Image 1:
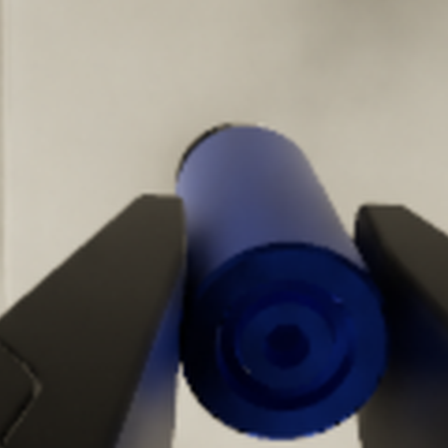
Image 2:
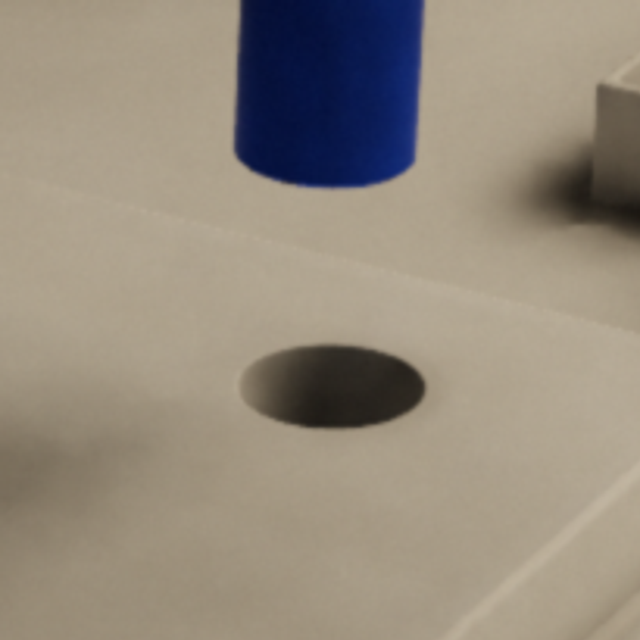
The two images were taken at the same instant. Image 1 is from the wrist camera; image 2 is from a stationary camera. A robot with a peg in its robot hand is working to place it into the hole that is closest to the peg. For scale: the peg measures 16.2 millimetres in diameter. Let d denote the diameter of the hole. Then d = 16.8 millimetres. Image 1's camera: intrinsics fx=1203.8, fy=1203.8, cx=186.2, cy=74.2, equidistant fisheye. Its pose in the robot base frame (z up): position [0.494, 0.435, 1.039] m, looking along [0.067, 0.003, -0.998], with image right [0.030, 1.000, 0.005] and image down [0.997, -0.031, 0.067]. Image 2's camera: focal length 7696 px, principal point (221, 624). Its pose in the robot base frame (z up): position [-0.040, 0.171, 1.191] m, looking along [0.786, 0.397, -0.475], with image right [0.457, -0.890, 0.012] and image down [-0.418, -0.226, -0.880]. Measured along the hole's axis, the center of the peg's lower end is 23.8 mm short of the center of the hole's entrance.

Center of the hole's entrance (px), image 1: (238, 184)
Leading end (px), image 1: (246, 195)
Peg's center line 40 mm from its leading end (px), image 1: (276, 309)
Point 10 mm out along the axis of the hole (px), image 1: (242, 197)
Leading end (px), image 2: (324, 157)
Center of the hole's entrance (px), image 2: (330, 385)
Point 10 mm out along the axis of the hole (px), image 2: (333, 285)
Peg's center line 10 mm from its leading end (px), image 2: (329, 51)
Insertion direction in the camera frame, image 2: [-0.01, 0.88, 0.47]
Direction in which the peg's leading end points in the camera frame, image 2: [-0.04, 0.91, 0.42]
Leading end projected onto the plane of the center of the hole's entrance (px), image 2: (319, 397)
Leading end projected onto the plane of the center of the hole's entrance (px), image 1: (237, 165)

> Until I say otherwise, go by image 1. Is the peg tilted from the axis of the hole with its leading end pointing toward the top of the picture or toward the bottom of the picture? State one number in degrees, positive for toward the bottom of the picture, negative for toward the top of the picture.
-4

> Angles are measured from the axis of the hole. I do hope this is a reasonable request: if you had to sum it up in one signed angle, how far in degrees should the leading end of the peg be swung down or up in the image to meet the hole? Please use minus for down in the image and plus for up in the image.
-4°

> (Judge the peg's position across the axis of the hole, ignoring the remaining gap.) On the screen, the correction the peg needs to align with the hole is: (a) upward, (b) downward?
(b) downward

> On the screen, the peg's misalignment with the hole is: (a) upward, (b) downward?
(a) upward

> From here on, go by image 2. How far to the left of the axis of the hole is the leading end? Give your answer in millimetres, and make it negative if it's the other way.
1

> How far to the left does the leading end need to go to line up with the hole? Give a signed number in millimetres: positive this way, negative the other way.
-1
